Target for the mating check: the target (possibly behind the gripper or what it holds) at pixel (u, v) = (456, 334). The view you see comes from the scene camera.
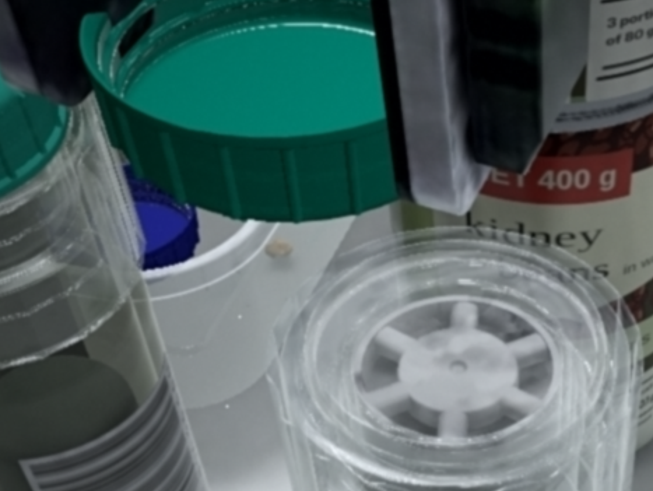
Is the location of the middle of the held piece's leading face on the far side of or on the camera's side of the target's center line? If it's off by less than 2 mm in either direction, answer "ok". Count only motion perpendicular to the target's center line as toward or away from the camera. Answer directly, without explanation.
far side
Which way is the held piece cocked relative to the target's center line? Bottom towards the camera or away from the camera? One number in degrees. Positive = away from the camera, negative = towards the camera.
-1
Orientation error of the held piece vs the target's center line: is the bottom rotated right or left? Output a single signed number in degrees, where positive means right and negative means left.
-1
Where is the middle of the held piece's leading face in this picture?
(298, 120)
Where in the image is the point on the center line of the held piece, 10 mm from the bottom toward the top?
(287, 36)
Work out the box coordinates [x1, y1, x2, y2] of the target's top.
[303, 236, 606, 448]
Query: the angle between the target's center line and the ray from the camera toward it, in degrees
46
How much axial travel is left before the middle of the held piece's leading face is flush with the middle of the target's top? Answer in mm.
25.3 mm
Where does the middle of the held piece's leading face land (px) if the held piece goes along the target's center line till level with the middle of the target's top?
(326, 292)
